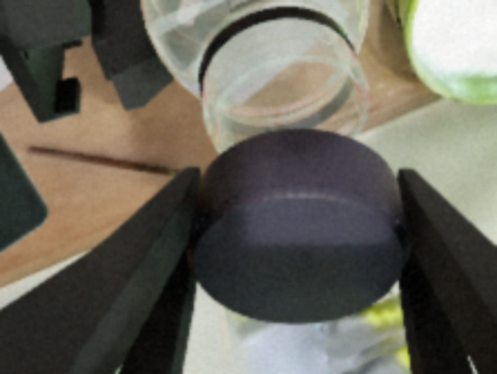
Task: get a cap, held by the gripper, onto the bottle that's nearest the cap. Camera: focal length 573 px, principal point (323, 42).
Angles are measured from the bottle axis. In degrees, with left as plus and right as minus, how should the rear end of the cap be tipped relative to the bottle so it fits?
-11°

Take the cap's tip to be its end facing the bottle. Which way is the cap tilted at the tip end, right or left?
Right

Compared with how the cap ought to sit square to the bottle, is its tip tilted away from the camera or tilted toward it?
Away from the camera

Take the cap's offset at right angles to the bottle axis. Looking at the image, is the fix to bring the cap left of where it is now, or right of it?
The fix is to bring it right.

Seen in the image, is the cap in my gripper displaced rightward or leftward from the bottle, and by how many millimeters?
Leftward, 3 mm

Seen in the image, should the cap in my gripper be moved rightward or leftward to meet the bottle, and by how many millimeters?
Rightward, 3 mm
